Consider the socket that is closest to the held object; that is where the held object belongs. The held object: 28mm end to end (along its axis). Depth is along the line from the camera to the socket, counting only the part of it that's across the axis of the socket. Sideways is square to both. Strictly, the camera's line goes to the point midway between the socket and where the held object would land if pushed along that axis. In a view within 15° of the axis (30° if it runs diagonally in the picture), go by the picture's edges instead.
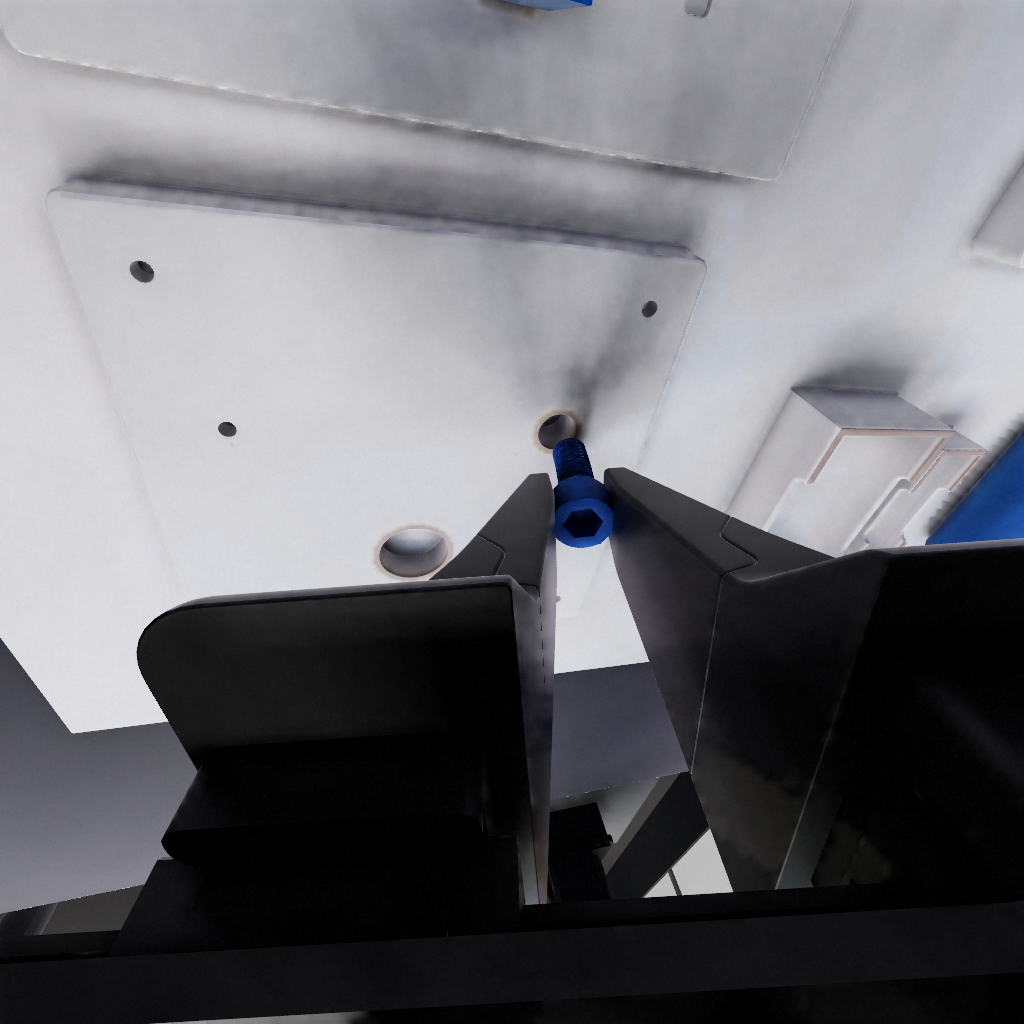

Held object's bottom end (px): [569, 451]
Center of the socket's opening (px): [556, 432]
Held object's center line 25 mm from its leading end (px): [581, 514]
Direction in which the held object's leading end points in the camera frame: [-0.01, -0.59, 0.81]
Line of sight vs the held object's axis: 30°
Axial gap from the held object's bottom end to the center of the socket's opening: 2.2 mm
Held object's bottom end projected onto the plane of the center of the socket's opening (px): [566, 446]
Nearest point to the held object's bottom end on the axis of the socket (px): [559, 437]
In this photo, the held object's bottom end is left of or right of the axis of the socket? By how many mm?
Right, 0.4 mm
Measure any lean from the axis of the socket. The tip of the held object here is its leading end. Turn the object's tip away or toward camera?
toward
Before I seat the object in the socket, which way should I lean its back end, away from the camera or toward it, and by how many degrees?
Away from the camera, by 11 degrees.
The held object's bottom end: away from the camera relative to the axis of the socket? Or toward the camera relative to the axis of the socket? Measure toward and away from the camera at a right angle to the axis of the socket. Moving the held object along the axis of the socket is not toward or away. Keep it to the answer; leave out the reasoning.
Away
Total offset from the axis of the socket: 5.1 mm
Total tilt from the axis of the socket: 14°
